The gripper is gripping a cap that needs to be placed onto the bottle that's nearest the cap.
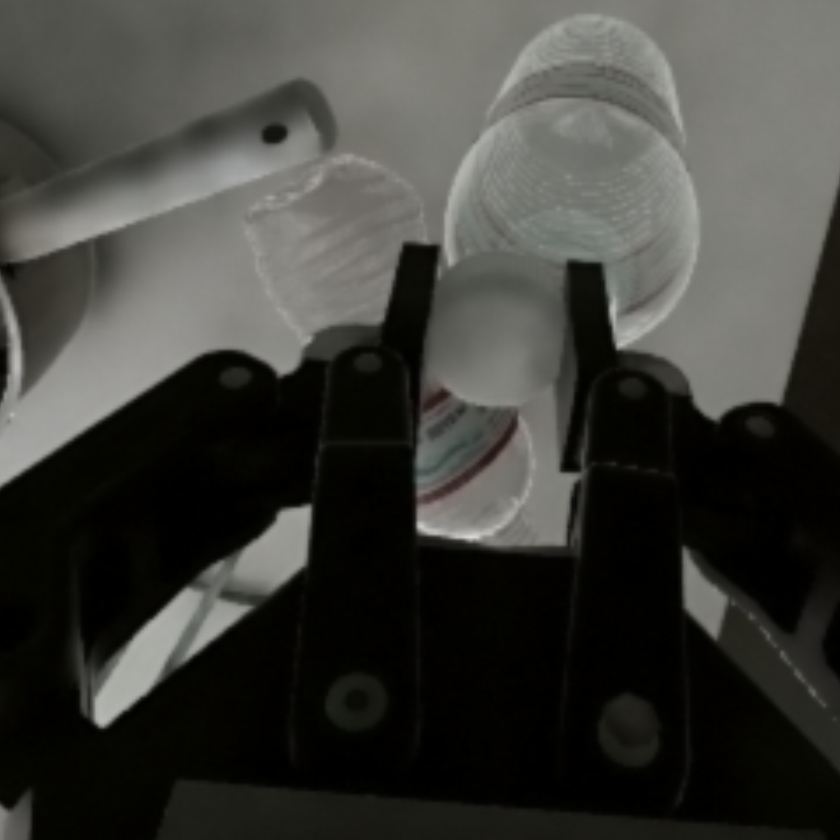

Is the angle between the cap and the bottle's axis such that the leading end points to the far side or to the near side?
Far side
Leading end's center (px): (497, 318)
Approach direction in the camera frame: [0.11, -0.37, 0.92]
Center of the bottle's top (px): (559, 295)

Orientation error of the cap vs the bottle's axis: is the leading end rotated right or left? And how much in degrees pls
5.7° left

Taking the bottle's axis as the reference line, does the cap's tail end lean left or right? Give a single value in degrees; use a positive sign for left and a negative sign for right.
-5.7
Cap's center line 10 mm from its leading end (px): (496, 339)

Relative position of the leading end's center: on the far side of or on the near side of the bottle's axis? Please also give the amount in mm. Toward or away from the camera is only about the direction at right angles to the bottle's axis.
1.0 mm to the near side

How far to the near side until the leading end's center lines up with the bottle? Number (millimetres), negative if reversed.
-1.0
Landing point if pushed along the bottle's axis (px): (507, 279)

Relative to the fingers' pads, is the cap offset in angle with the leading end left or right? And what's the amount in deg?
0.7° right
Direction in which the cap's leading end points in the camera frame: [-0.01, -0.29, 0.96]
